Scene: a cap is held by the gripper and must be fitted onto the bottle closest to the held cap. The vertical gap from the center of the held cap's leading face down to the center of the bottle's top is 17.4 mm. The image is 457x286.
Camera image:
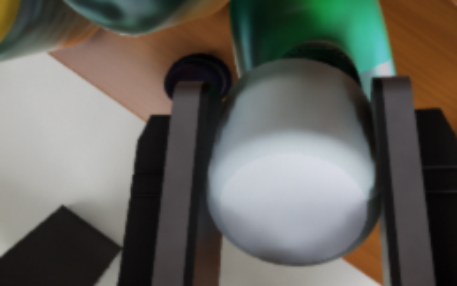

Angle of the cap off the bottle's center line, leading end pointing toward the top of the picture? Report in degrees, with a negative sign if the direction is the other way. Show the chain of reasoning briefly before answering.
Leading end at x=296, y=123
20 mm back along its center line: x=293, y=194
If it were straight, that would be at x=293, y=146
The difference has a component of 51.0 px toward the bottom of the picture
At about 5.76 px/mm, that's 51.0 / 5.76 = 8.9 mm
Its back end leans asin(8.9 / 20) = 26° that way, so its leading end points toward the top of the picture
=> 26
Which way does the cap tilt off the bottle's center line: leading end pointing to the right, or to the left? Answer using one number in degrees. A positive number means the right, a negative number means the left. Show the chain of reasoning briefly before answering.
Leading end at x=296, y=123
20 mm back along its center line: x=293, y=194
If it were straight, that would be at x=293, y=146
The difference has a component of 0.2 px to the left
At about 5.78 px/mm, that's 0.2 / 5.78 = 0.0 mm
Its back end leans asin(0.0 / 20) = 0° that way
=> 0
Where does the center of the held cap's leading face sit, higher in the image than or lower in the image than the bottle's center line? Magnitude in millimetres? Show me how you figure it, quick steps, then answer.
Leading end at x=296, y=123, bottle at x=315, y=97
Gap along the axis ≈ 17.4 mm
Pushed straight on, it lands at x=299, y=107
Its miss has a component of 10.3 px toward the bottom of the picture
Scale that way ≈ 4.35 px/mm
Offset = 10.3 / 4.35 = 2.4 mm
=> 2.4 mm lower
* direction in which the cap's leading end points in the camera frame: [0.08, -0.45, 0.89]
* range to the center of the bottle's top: 14.9 cm
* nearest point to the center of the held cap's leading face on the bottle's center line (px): x=315, y=111
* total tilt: 26°
